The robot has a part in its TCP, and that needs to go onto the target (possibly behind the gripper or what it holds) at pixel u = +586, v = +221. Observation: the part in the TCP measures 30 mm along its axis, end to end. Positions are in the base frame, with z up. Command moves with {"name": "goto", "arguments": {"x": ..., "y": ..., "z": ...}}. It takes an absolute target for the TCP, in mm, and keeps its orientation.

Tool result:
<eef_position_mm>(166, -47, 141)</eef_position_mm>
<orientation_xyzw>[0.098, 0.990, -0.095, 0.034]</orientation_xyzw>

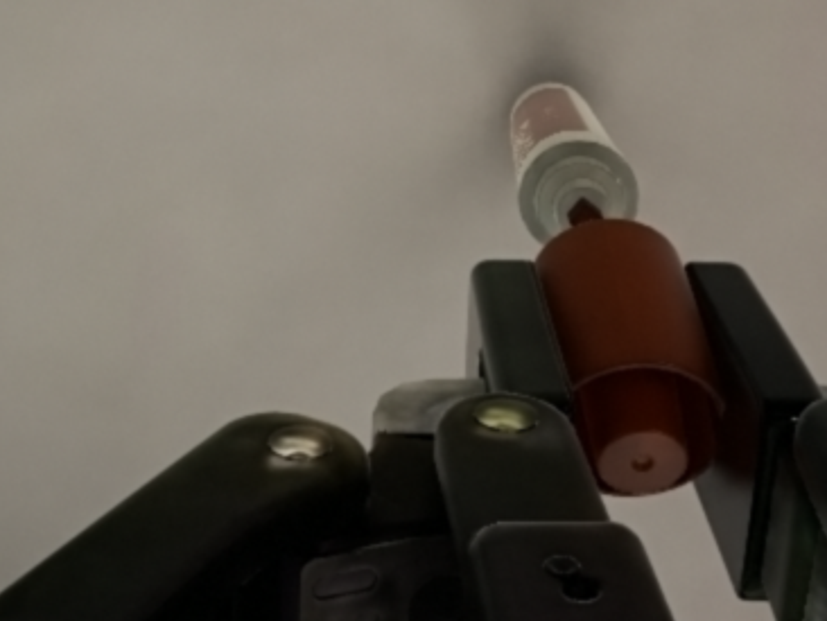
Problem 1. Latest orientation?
[0.098, 0.990, -0.095, 0.034]
